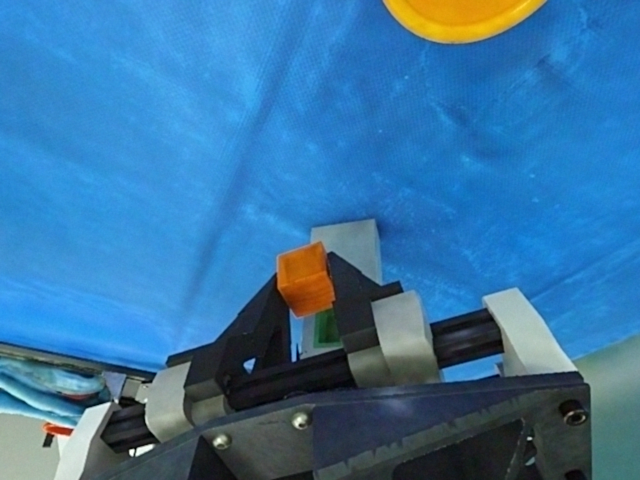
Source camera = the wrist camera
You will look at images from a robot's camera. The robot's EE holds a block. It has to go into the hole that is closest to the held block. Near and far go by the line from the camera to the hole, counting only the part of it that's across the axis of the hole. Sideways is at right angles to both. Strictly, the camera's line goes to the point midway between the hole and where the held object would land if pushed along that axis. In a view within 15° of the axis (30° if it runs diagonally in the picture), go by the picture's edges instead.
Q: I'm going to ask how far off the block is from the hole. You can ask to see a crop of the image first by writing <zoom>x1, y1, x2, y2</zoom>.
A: <zoom>270, 240, 410, 380</zoom>
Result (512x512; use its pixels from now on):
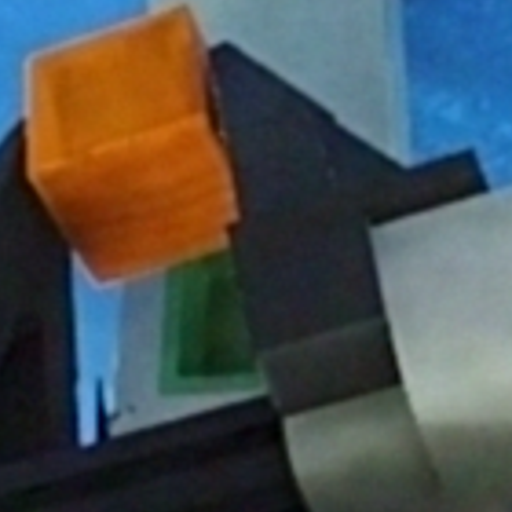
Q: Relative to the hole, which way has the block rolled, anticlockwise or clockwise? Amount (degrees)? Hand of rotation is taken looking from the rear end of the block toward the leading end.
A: Anticlockwise, 12.2°
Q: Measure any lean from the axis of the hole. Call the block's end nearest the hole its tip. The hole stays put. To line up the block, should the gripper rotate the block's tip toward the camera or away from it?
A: Rotate the tip 10.4° away from the camera.
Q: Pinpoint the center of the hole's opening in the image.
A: (257, 298)
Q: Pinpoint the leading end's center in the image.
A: (171, 201)
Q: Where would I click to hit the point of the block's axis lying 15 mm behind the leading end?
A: (135, 131)
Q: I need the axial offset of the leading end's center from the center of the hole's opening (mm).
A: 33.4 mm
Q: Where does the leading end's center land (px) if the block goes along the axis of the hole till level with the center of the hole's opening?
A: (227, 308)
